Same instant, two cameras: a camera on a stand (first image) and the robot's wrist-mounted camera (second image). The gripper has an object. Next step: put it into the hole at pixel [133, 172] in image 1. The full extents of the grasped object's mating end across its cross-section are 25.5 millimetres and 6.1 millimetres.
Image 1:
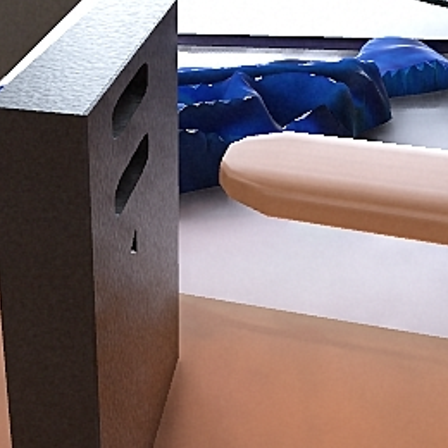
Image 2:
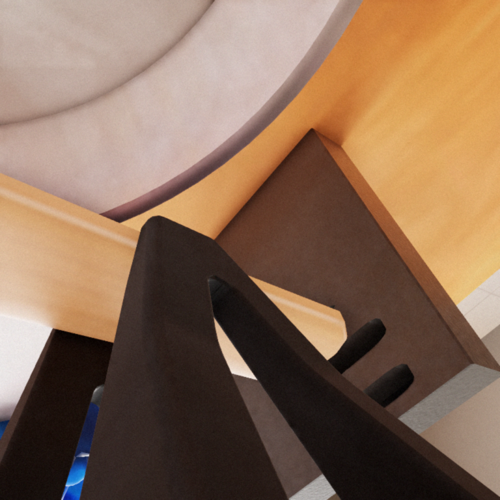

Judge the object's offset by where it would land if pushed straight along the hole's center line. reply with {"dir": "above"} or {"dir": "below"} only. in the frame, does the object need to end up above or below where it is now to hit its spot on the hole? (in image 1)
{"dir": "below"}

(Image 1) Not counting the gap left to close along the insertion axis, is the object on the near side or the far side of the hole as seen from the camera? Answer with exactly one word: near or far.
near

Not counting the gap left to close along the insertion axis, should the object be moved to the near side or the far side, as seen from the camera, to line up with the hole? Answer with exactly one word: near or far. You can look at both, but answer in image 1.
far

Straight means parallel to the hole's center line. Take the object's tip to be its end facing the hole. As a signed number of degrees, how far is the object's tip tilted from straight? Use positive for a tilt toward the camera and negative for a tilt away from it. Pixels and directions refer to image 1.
-4°

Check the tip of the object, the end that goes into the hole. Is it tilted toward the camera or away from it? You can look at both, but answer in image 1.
Away from it

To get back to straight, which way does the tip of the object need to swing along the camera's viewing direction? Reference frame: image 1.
Toward the camera
